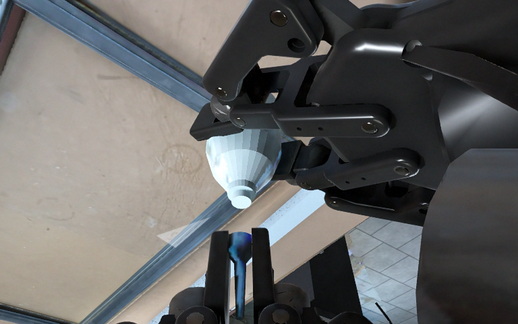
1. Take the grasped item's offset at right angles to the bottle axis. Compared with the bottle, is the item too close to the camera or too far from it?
Too close

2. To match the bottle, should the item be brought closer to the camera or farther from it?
Farther

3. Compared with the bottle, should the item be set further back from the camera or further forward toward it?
Further back
